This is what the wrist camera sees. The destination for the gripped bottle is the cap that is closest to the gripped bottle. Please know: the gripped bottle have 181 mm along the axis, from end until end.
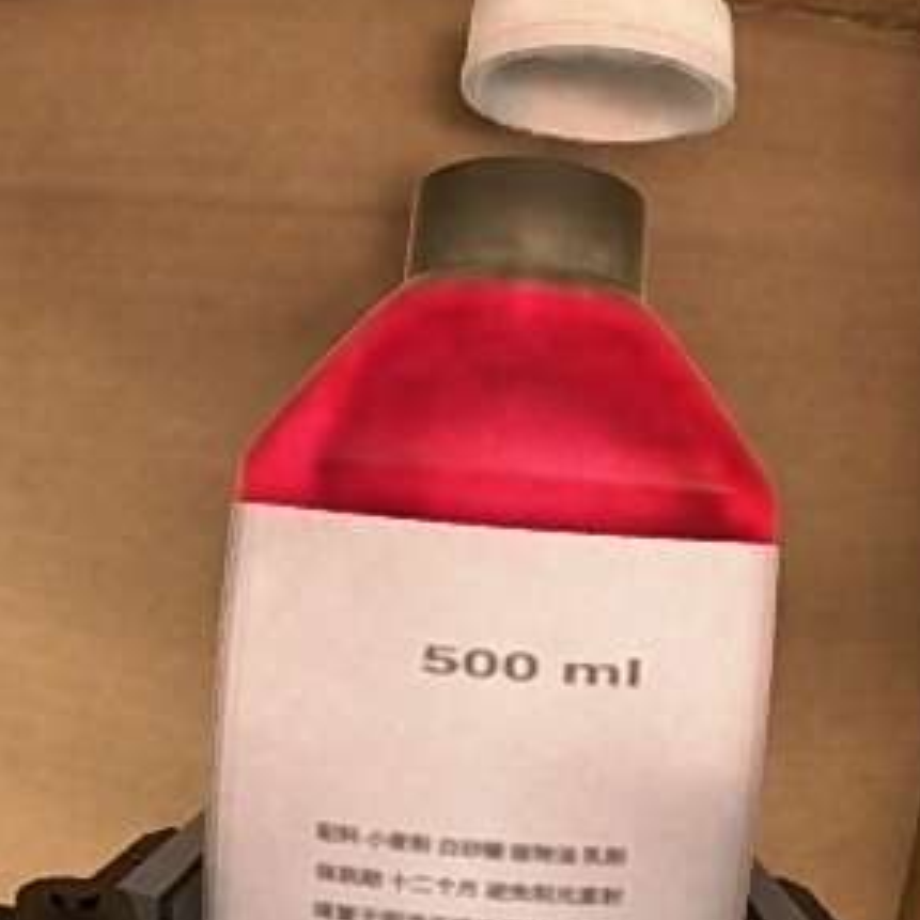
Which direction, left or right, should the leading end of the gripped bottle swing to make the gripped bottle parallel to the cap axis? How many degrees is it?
Right, 1°
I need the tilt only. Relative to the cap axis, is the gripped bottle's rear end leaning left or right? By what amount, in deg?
Right, 1°
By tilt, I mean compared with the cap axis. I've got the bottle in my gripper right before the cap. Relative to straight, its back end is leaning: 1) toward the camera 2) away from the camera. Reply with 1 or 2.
1
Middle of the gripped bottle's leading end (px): [530, 208]
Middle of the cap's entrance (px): [597, 102]
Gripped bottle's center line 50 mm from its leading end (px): [503, 547]
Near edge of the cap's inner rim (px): [605, 53]
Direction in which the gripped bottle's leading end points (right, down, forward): [0.08, -0.96, 0.27]
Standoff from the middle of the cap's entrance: 17 mm
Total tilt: 10°
